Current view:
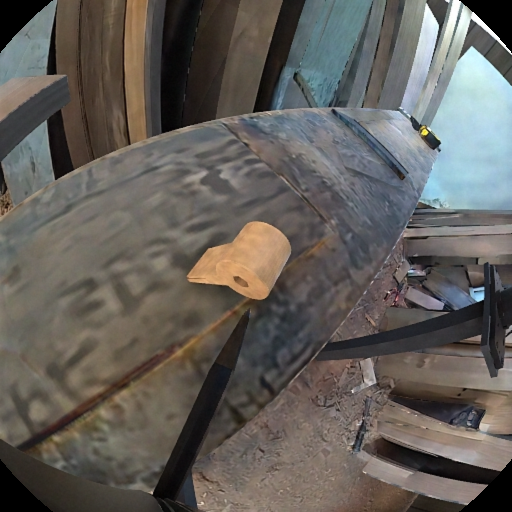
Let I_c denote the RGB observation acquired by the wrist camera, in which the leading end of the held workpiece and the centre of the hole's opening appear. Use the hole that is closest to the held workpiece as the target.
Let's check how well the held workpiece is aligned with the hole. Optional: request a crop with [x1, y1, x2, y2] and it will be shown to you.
[170, 250, 300, 380]
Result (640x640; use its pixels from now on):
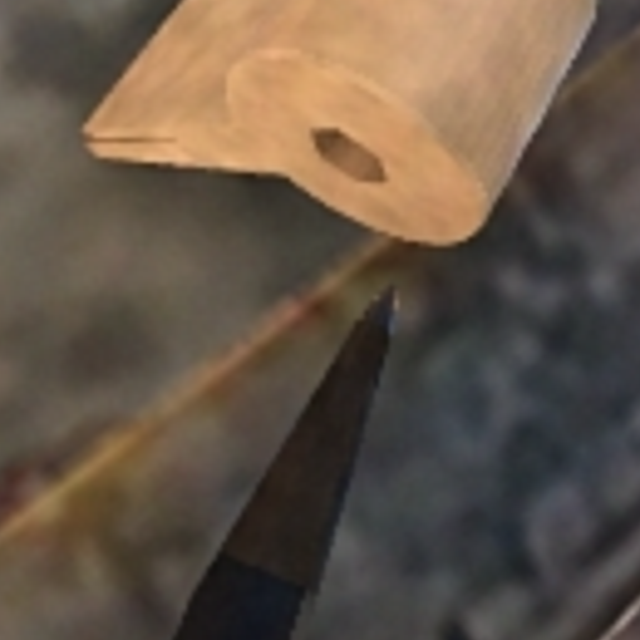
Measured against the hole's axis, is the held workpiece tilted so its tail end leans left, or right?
right
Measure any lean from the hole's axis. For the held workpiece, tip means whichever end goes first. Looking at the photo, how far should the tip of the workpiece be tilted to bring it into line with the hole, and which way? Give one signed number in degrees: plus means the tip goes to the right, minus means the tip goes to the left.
7°
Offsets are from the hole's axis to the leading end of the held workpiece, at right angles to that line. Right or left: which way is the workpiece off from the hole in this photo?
It's off to the right.
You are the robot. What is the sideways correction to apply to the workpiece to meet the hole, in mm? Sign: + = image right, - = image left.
-6.9 mm
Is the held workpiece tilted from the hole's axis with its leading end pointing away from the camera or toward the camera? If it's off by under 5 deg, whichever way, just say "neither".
neither
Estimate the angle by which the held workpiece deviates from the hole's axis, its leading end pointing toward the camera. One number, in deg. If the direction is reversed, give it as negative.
3
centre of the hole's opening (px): (348, 156)
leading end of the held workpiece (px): (392, 286)
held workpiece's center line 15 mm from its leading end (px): (300, 498)
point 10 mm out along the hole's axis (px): (272, 276)
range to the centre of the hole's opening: 7.5 cm
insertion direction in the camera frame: [0.46, -0.72, 0.52]
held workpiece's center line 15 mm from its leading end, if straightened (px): (274, 484)
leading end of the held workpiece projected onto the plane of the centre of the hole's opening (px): (438, 207)
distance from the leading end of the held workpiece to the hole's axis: 6.9 mm
